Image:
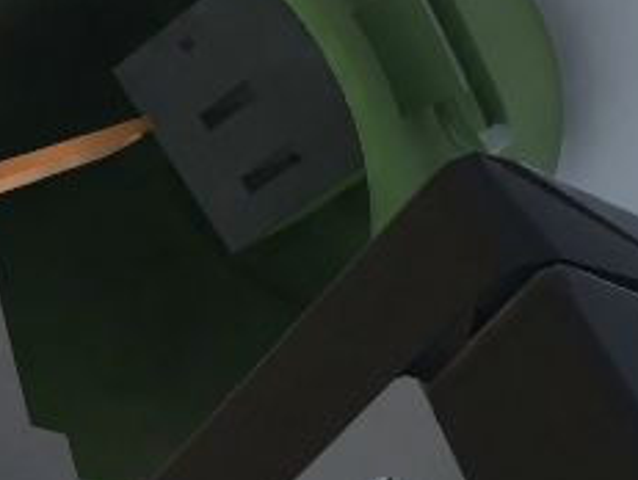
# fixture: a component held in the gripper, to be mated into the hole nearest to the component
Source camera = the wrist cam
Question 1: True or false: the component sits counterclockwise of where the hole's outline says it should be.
False.
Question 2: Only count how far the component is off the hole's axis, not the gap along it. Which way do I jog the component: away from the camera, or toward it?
toward
